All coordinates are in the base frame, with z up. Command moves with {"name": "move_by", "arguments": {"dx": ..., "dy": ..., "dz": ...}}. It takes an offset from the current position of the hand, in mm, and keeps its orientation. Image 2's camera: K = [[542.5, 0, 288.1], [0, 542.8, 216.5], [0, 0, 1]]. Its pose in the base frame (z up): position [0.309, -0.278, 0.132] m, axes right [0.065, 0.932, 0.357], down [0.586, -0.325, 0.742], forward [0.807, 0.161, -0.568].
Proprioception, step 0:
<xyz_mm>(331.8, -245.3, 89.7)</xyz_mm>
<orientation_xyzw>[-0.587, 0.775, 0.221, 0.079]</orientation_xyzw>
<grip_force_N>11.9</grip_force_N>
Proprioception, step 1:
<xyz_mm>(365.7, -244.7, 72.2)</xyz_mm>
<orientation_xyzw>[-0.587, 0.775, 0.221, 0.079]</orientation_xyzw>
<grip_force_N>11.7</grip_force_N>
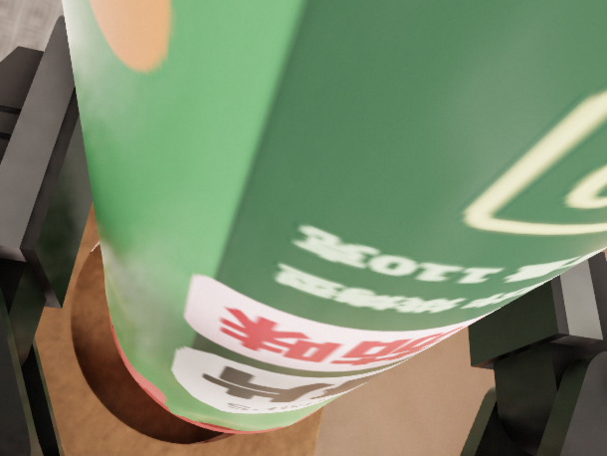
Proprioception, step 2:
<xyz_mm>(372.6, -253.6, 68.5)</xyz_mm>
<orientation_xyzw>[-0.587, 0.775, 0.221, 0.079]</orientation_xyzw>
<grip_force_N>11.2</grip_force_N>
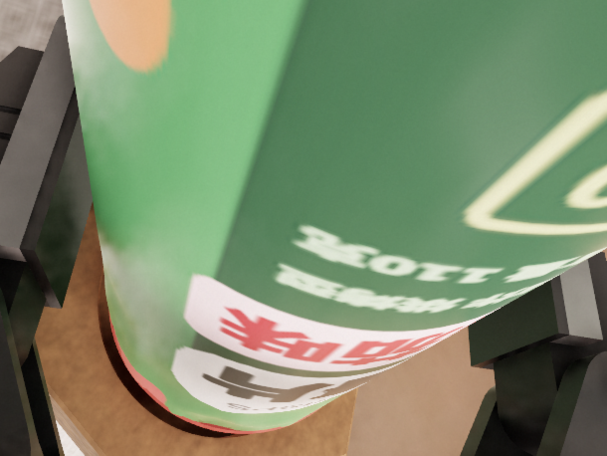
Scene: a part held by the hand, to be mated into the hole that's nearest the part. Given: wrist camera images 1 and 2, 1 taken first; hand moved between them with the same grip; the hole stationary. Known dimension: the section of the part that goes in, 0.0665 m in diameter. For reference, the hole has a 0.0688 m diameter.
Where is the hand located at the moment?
(372.6, -253.6, 68.5)

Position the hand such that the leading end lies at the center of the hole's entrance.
{"name": "move_by", "arguments": {"dx": 9.0, "dy": -4.7, "dz": -4.9}}

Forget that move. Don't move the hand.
{"name": "move_by", "arguments": {"dx": 0.0, "dy": 0.0, "dz": 0.0}}
